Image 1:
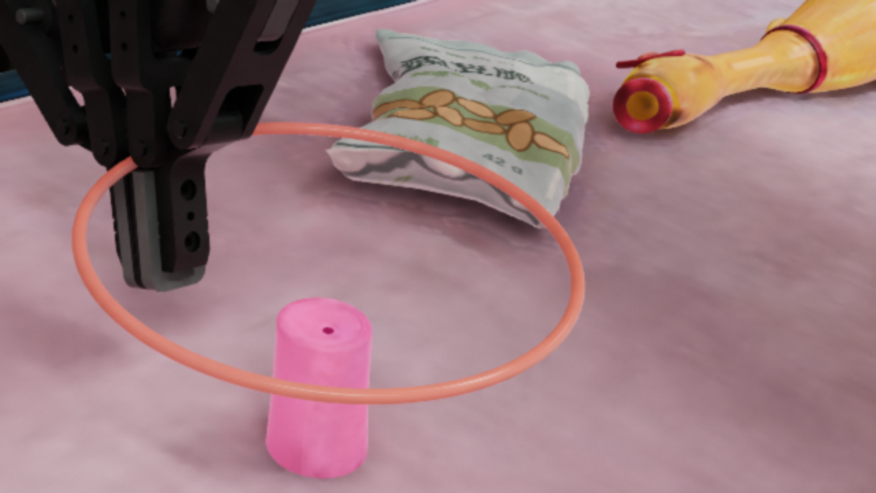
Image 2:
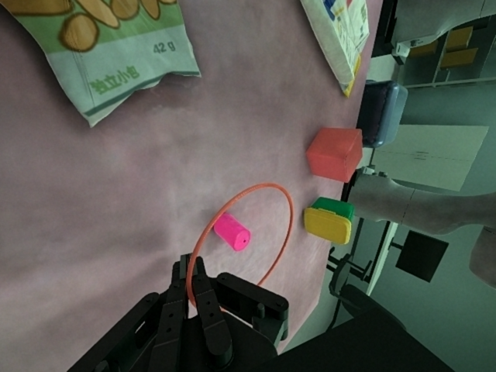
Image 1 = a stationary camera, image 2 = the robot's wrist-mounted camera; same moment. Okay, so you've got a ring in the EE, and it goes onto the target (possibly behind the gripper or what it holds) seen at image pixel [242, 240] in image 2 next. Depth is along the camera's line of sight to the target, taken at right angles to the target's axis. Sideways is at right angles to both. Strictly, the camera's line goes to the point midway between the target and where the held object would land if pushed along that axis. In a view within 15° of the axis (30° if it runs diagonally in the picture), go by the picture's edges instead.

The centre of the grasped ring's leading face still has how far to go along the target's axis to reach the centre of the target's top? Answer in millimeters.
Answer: 20.2 mm
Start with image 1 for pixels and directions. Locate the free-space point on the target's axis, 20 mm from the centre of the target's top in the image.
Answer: (334, 262)
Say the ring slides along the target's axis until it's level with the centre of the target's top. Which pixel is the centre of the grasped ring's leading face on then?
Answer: (325, 307)
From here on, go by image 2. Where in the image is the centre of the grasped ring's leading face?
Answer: (251, 247)
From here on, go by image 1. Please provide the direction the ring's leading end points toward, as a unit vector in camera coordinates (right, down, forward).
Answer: [-0.15, 0.84, 0.51]
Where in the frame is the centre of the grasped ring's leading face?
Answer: (334, 248)
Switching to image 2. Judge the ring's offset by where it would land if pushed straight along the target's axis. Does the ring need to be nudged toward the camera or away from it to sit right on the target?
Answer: Away from it
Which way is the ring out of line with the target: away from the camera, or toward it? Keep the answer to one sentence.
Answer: It is out of line toward the camera.
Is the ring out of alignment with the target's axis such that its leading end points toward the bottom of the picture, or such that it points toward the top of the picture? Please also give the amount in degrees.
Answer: 1° up
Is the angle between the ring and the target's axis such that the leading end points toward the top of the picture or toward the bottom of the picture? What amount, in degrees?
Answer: 1° up
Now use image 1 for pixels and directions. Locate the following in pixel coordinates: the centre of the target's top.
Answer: (325, 322)
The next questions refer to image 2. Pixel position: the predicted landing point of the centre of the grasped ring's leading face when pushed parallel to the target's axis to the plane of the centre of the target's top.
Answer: (239, 238)
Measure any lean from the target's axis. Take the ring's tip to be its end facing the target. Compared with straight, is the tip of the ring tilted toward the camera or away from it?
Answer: The tip is tilted 2° toward the camera.
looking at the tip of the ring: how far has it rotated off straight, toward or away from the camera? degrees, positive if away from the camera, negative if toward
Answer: -2°
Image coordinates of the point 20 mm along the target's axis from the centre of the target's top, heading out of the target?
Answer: (254, 249)
